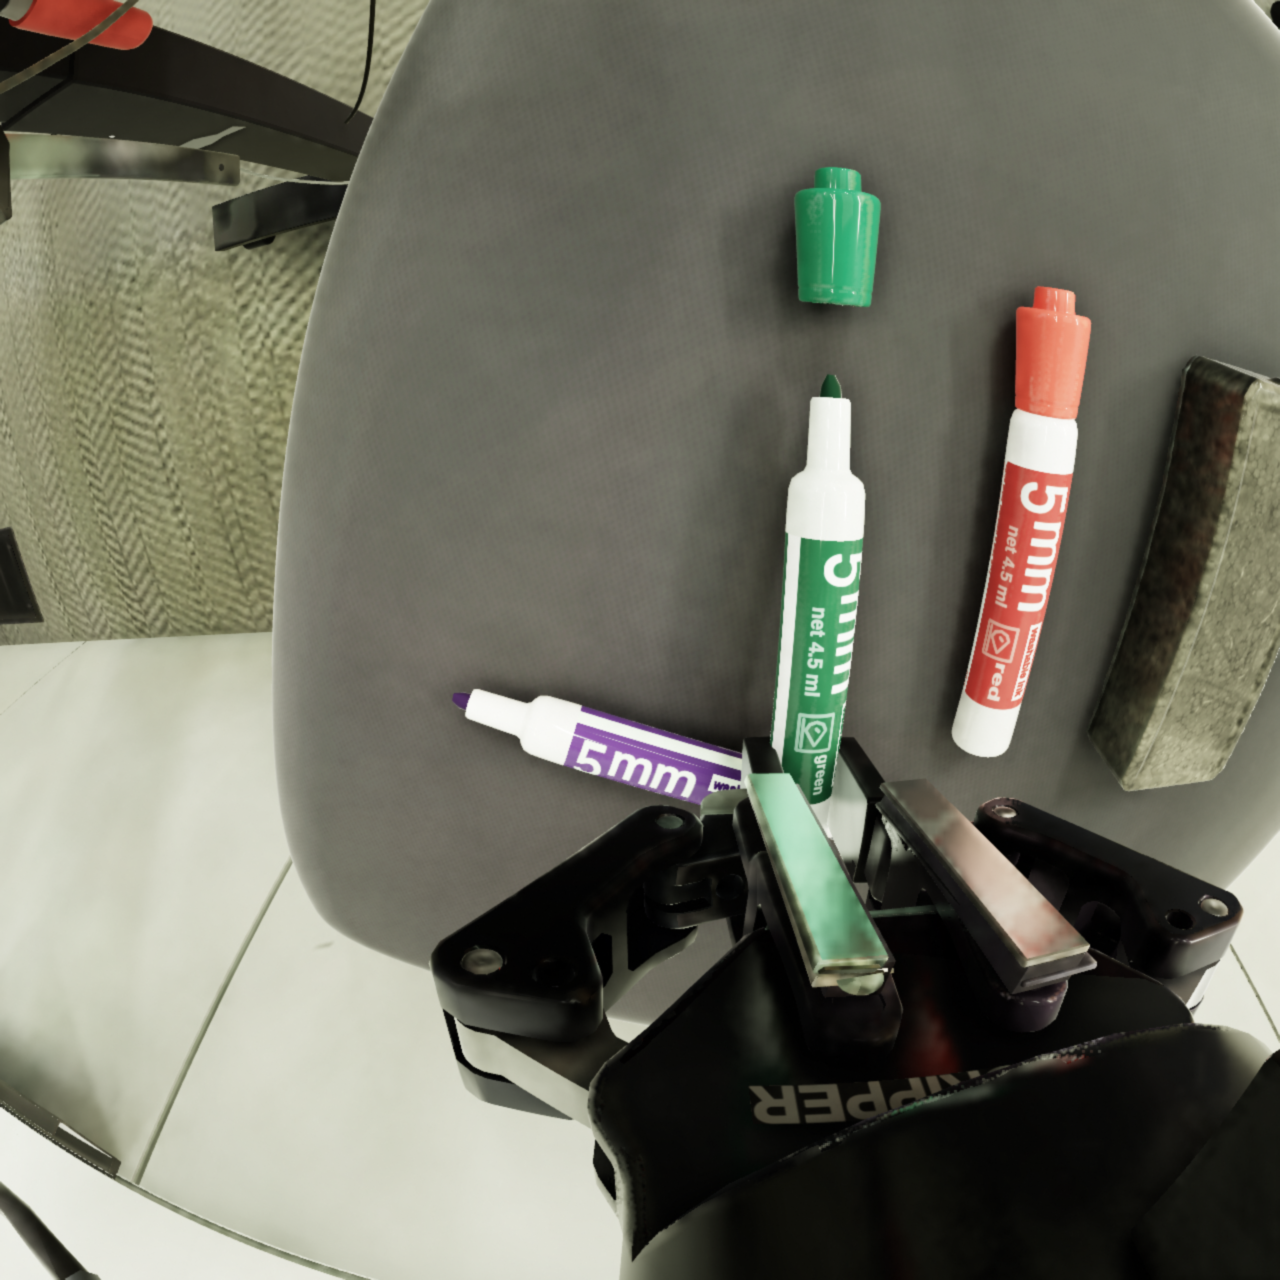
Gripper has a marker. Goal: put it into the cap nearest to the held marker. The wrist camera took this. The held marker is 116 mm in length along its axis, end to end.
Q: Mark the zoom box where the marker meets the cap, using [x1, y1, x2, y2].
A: [620, 220, 950, 550]
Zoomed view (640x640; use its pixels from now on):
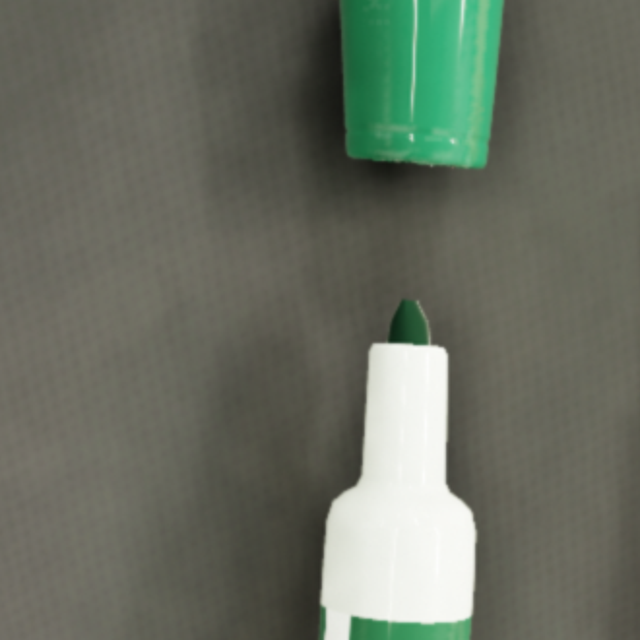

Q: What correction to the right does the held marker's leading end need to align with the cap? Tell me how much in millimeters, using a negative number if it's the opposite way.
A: -0.1

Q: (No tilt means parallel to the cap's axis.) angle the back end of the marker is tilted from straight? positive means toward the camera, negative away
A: +9°

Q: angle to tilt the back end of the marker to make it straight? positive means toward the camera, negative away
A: -9°

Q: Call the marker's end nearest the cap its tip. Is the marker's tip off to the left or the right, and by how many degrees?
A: The left, 2°

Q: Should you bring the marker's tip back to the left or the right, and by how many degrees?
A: The right, 2°
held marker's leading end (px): [409, 300]
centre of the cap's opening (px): [416, 162]
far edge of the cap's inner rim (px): [416, 163]
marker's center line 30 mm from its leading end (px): [399, 564]
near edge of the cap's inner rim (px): [416, 162]
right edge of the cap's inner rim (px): [477, 168]
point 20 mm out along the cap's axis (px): [406, 336]
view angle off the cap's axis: 89 degrees
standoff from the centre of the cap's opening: 15.6 mm
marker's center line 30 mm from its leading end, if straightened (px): [389, 554]
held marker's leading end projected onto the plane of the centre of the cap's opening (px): [417, 162]
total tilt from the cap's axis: 9 degrees
